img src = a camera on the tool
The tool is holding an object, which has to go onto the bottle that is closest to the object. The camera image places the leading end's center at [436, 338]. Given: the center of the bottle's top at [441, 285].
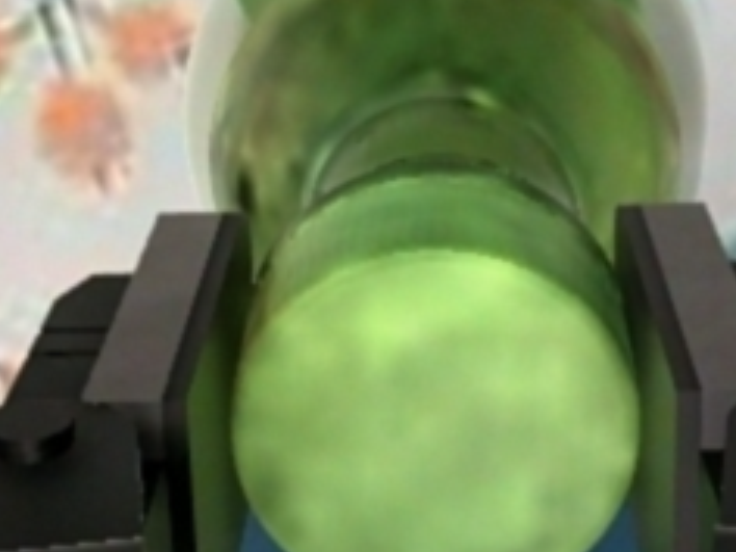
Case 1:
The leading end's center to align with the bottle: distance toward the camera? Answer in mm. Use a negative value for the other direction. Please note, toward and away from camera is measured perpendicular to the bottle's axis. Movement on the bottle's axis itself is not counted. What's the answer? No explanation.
-3.9
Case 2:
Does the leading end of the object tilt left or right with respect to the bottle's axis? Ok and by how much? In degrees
0.5° left
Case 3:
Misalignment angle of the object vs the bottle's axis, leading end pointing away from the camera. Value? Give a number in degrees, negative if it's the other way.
-3.0
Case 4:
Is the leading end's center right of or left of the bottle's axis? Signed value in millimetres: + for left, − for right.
0.3
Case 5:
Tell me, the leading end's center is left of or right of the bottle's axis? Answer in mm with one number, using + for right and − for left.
-0.3
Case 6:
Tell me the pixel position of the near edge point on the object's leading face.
[442, 159]
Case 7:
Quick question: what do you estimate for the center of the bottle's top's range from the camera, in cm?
17.9 cm
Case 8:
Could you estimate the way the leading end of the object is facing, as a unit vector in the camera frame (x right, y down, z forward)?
[0.01, -0.31, 0.95]
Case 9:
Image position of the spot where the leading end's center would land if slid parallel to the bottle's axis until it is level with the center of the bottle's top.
[439, 244]
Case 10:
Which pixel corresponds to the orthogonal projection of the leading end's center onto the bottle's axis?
[438, 383]
